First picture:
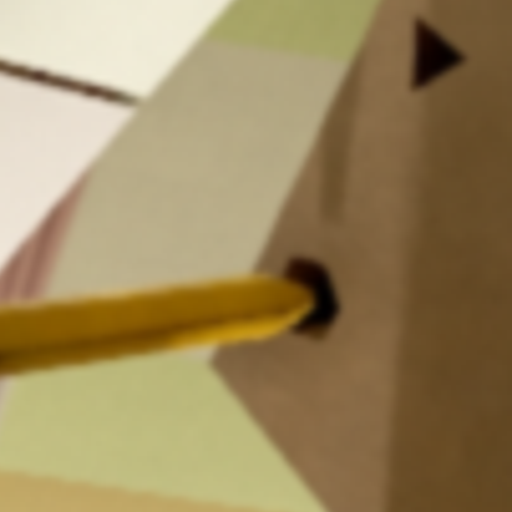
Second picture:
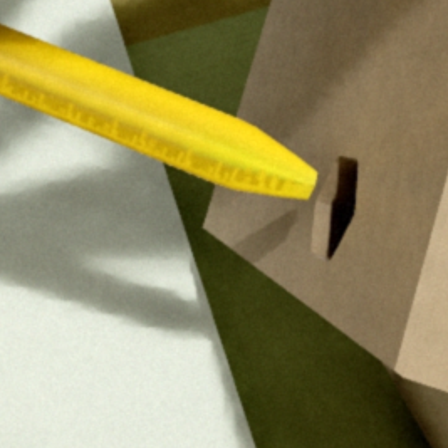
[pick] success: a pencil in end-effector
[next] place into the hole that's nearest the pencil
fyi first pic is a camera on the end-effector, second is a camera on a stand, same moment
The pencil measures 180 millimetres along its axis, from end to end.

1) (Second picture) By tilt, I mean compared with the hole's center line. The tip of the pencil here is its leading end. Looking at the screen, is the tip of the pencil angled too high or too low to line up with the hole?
Too low
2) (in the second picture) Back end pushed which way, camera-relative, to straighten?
Toward the camera.
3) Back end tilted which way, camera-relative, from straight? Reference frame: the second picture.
Away from the camera.
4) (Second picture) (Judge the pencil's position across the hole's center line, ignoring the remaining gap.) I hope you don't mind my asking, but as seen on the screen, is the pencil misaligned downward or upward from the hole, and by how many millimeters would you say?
Upward, 1.3 mm
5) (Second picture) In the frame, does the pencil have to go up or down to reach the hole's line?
It has to go down in the frame.
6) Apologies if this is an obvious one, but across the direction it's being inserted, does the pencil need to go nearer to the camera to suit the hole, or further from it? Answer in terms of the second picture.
nearer
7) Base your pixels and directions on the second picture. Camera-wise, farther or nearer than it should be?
Farther
